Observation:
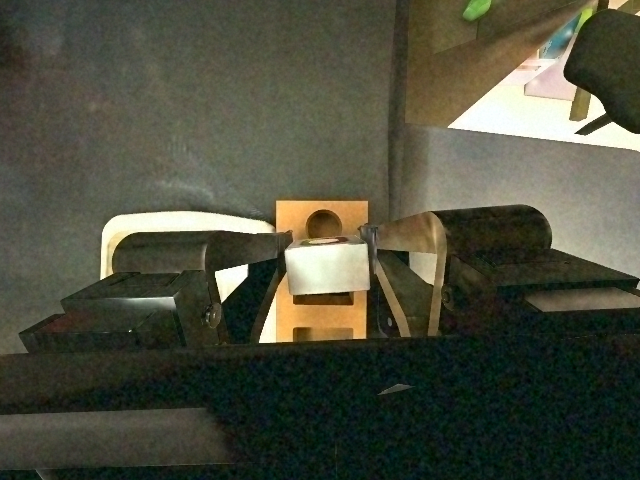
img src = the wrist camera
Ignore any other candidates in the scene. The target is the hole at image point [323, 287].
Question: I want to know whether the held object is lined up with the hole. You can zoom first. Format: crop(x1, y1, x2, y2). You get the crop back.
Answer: crop(230, 190, 400, 360)
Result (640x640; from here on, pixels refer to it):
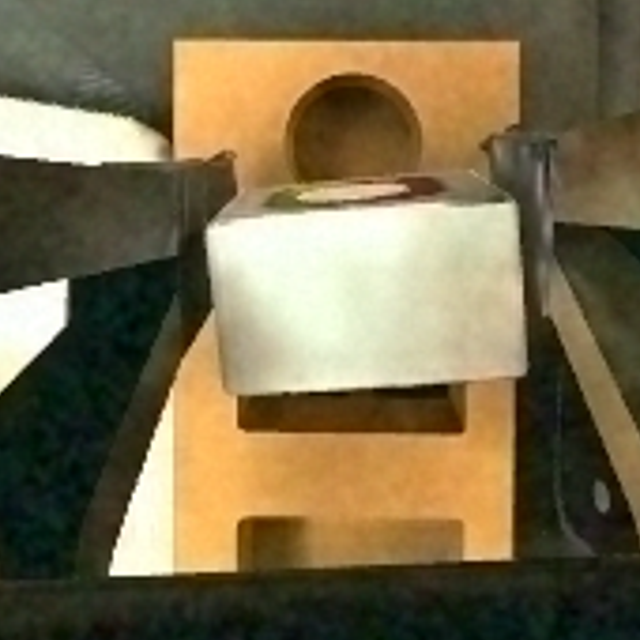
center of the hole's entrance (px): (351, 365)
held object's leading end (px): (361, 241)
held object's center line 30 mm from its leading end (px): (362, 288)
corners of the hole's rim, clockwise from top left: (237, 295), (467, 297), (465, 435), (236, 432)
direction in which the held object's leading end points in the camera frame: [0.02, -0.13, 0.99]

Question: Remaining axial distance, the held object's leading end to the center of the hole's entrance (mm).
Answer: Hard to tell from nearly end-on: about 7 to 22 mm. A look from the side would help.
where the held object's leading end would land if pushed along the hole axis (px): (360, 236)

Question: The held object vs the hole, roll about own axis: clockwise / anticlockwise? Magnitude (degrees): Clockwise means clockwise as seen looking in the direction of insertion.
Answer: anticlockwise, 5°

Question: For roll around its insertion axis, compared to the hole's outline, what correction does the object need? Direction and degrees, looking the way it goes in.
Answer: Clockwise 5°

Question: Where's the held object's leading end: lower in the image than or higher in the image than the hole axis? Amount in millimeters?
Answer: higher, 22.7 mm

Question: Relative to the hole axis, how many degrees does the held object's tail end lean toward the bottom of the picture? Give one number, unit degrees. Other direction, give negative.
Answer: 6

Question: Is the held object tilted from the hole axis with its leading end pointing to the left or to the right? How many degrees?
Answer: right, 1°

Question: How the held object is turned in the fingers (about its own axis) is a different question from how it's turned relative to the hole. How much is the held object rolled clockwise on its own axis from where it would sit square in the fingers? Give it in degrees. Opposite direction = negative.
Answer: -2
